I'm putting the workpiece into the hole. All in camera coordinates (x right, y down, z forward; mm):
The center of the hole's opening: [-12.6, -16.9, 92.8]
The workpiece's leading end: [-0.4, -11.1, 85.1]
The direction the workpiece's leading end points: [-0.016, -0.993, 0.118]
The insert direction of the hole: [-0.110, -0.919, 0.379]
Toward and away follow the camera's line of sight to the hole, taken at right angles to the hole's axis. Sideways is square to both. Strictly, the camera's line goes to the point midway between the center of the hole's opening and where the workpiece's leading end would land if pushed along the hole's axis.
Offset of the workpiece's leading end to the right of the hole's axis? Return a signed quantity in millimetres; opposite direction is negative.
11.2
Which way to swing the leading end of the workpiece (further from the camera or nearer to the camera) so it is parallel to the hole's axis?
Further
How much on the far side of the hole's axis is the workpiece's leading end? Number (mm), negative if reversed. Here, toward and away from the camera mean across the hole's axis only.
-5.1
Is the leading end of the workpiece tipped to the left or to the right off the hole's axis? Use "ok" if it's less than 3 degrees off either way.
Right
